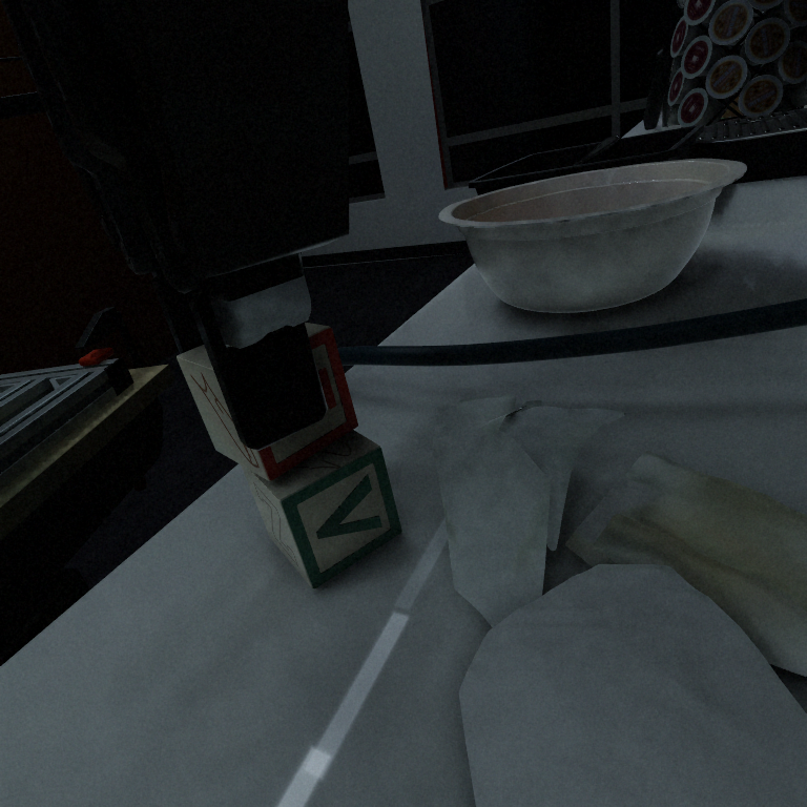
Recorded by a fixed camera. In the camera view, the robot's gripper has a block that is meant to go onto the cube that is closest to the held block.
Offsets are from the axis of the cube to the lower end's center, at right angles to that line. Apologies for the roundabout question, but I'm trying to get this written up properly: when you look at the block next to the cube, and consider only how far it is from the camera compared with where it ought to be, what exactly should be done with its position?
Move it closer to the camera
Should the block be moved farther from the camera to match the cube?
No
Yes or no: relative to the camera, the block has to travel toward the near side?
Yes
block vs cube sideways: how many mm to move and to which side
4.1 mm, right
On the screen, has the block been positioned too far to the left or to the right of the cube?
It has been positioned too far to the left.
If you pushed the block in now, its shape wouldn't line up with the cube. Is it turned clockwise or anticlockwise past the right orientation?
It's turned anticlockwise past it.
